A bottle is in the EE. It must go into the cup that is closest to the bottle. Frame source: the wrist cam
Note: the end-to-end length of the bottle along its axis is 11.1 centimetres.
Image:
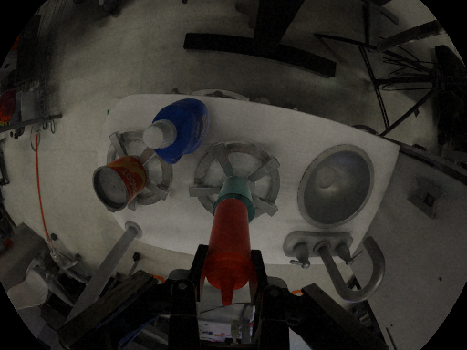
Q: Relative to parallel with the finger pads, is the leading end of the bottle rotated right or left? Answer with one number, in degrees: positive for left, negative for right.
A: 0
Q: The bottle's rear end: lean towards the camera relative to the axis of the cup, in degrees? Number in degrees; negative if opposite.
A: 3
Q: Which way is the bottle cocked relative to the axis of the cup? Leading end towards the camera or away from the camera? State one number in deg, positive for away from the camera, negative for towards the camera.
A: 3
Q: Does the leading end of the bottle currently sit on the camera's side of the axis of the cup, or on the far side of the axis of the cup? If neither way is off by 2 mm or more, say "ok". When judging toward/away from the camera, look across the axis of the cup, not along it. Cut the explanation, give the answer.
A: camera's side
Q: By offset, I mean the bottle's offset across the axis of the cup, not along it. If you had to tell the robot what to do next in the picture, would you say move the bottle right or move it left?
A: I'd say move it right.
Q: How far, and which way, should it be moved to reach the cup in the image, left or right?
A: 2.7 mm right
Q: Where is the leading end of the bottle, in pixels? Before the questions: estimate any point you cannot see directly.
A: [231, 212]
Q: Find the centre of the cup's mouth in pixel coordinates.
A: [233, 212]
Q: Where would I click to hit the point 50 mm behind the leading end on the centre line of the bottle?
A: [229, 241]
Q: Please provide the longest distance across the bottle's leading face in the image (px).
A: 32 px
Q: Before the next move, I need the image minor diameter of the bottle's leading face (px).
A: 27 px
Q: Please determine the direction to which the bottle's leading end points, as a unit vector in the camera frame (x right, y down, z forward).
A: [0.02, -0.31, 0.95]
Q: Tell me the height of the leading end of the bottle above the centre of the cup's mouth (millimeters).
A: 8.5 mm
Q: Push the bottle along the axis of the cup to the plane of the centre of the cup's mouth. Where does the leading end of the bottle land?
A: [231, 208]
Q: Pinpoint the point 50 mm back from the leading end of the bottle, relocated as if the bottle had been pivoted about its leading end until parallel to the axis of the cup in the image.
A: [228, 243]
